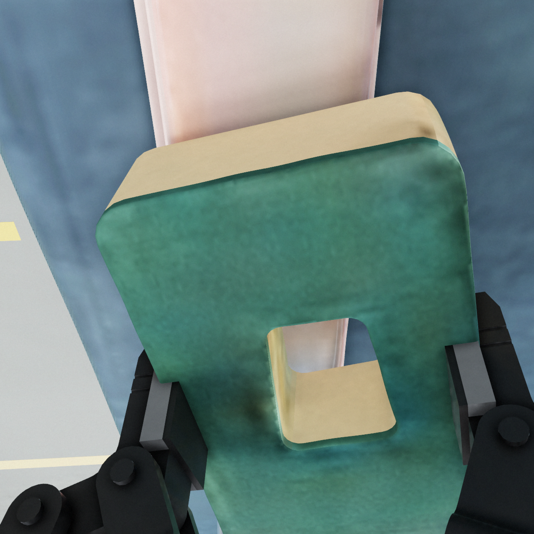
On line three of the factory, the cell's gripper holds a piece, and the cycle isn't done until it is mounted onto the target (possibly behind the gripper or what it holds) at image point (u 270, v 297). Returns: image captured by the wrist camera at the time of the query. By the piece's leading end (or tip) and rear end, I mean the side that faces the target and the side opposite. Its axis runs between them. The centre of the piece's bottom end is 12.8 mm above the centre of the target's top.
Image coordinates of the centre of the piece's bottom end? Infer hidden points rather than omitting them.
(318, 317)
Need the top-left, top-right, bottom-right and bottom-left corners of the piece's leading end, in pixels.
(116, 153), (433, 82), (473, 442), (244, 467)
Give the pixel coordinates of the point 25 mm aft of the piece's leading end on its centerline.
(318, 385)
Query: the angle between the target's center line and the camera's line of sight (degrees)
45 degrees
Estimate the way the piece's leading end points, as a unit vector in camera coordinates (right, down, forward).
[0.07, -0.55, 0.84]
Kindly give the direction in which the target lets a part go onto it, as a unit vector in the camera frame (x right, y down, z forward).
[-0.06, -0.67, 0.74]
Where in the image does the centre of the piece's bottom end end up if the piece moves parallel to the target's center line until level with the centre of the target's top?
(312, 282)
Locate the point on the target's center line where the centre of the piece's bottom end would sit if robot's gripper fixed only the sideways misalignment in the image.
(273, 331)
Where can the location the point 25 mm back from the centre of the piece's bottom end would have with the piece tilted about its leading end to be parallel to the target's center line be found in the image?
(331, 397)
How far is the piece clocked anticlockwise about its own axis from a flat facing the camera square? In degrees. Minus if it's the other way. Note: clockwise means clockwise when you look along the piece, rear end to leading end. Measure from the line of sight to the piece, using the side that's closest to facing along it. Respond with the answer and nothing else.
+12
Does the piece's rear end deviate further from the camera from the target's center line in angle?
no
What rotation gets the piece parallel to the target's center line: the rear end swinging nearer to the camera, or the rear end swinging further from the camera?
further
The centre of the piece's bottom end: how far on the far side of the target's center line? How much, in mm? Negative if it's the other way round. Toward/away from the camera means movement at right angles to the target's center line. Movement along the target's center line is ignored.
-3.6
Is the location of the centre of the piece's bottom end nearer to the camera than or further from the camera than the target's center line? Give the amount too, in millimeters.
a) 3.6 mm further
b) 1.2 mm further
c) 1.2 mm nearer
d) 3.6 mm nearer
d
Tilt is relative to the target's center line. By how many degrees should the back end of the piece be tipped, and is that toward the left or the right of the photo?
6°, toward the right.
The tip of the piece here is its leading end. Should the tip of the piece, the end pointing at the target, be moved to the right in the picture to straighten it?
No
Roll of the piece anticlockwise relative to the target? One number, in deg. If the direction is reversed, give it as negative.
+14
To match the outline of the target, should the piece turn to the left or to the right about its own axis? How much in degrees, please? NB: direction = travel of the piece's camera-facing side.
right, 14 degrees
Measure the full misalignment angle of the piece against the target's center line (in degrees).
12 degrees
